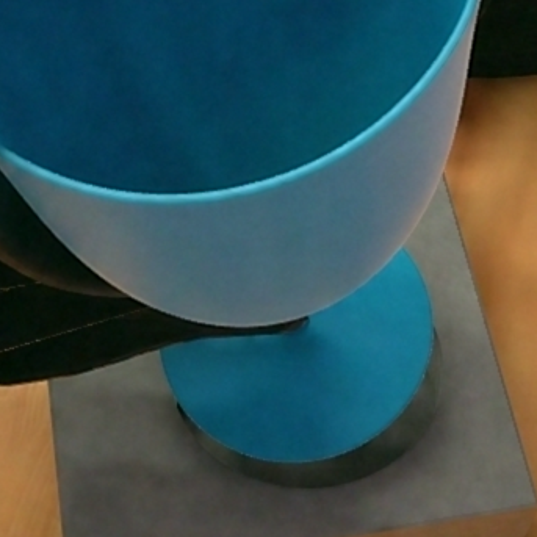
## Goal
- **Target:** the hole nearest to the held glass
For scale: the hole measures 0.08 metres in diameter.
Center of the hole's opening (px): x=306, y=362
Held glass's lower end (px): x=295, y=329
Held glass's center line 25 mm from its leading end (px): x=286, y=296
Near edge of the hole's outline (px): x=304, y=488
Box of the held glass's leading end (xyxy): [160, 203, 433, 463]
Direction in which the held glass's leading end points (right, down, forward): [0.08, 0.23, 0.97]
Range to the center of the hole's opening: 33.7 cm
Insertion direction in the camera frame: [-0.02, 0.43, 0.90]
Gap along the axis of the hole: 19.1 mm
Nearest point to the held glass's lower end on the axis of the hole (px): x=307, y=328
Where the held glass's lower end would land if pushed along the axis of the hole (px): x=294, y=363

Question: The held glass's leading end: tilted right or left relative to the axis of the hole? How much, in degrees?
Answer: 5° right

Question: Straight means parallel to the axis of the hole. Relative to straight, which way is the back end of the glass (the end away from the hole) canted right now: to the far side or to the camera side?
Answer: Camera side

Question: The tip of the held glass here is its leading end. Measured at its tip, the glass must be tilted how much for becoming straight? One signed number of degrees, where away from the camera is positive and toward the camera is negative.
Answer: -12°

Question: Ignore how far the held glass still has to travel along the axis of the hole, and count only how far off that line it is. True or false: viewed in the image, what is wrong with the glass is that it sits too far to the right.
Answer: False

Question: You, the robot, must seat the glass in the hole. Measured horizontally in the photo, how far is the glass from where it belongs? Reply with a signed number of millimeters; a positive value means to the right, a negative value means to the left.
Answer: -3.4 mm
